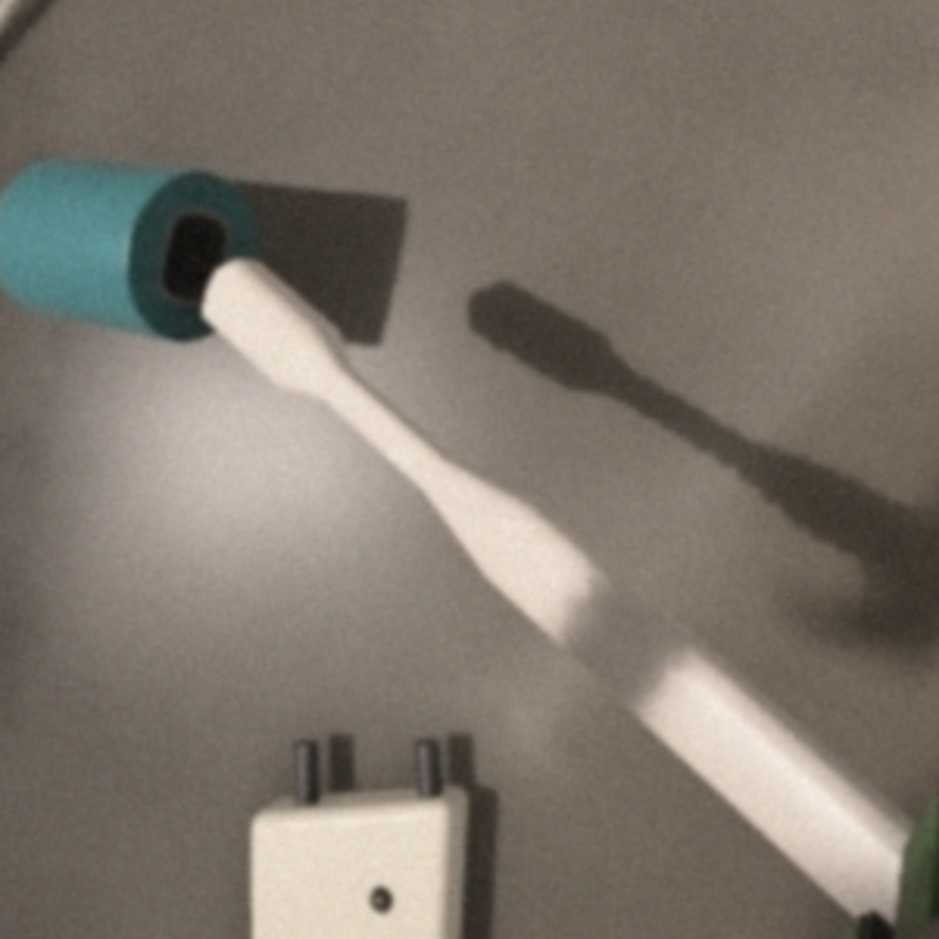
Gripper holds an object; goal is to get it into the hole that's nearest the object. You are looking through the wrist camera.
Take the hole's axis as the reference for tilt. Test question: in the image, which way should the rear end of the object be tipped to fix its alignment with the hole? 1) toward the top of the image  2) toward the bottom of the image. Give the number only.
1
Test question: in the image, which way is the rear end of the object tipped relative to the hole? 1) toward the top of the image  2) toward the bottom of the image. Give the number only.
2
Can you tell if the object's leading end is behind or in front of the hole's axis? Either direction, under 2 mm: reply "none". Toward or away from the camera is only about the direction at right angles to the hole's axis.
In front
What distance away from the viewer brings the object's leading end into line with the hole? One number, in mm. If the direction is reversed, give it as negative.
8
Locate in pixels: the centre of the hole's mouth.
(195, 257)
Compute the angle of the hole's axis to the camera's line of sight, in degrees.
42
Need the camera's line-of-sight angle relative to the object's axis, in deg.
49
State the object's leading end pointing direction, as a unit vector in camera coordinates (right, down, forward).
[-0.66, -0.46, 0.59]
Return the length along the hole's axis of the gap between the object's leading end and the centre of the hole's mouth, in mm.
15
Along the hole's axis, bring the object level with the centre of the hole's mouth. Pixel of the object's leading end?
(159, 269)
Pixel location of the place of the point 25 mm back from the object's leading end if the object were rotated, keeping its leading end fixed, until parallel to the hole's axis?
(330, 298)
